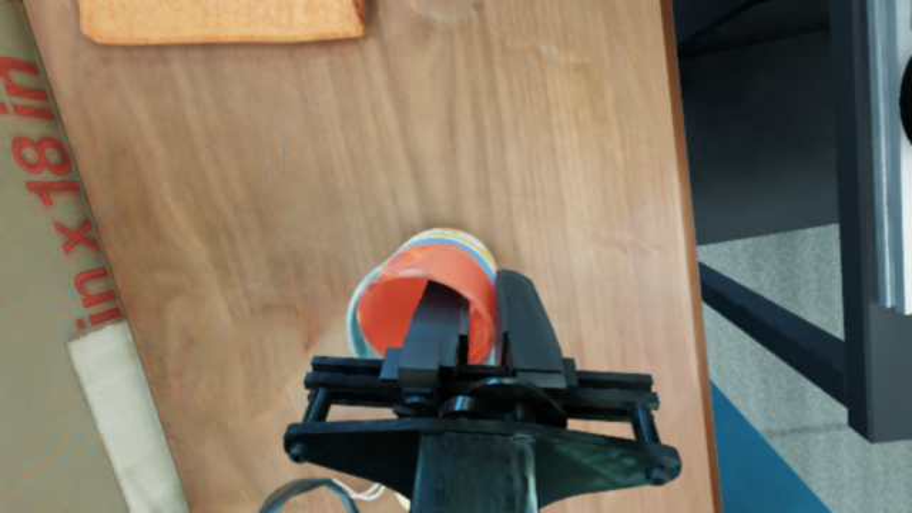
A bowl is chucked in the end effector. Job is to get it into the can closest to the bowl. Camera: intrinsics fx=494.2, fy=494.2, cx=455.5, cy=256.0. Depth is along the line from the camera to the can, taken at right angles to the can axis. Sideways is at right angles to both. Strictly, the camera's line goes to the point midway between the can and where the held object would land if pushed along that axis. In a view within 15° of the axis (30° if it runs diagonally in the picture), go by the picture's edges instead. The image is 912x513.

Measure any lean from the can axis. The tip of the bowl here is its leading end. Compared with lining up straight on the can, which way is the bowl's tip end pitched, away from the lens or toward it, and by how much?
Toward the lens, 25°
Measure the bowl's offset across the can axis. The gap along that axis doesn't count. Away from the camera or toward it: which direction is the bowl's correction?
Away from the camera.
